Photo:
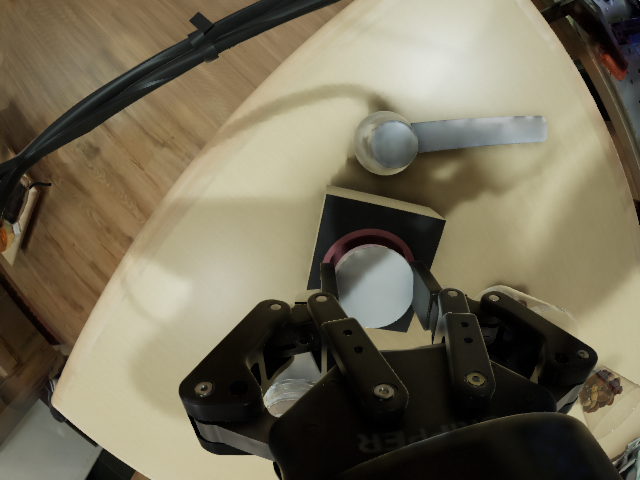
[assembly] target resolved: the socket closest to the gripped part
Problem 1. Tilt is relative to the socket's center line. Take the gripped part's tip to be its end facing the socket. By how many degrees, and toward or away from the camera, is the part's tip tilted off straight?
15 degrees, away from the camera.
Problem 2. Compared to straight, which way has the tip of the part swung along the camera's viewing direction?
Away from the camera
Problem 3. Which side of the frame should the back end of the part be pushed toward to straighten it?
Left
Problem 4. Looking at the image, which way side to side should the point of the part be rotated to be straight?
Right
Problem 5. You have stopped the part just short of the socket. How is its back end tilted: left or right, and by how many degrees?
Right, 5°
